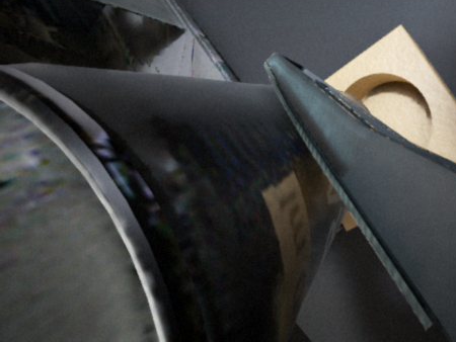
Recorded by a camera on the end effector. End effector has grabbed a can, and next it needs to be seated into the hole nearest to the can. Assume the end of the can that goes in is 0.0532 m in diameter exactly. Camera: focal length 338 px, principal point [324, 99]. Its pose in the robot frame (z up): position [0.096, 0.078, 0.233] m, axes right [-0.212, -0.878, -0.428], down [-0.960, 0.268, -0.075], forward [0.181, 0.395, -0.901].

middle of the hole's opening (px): [379, 123]
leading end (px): [330, 137]
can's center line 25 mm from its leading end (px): [319, 143]
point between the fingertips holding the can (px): [216, 148]
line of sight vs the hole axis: 16.0°
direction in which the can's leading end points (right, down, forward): [0.22, -0.01, 0.97]
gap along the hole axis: 7.1 mm
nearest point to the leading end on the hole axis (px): [376, 123]
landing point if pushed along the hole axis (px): [335, 136]
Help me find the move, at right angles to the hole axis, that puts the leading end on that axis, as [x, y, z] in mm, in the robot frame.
[1.4, -27.2, 0.0]
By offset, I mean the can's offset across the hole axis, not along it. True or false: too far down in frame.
True
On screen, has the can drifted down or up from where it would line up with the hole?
Down
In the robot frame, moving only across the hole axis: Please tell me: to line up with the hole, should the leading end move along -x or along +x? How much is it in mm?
1.4 mm +x
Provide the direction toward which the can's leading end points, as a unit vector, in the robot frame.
[0.14, 0.19, -0.97]
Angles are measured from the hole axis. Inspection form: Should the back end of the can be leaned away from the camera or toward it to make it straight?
The back end should be leaned 12.3° away from the camera.
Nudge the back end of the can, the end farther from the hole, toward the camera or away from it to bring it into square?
Away from it
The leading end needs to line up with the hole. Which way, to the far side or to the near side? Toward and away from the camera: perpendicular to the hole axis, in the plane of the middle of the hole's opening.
near side
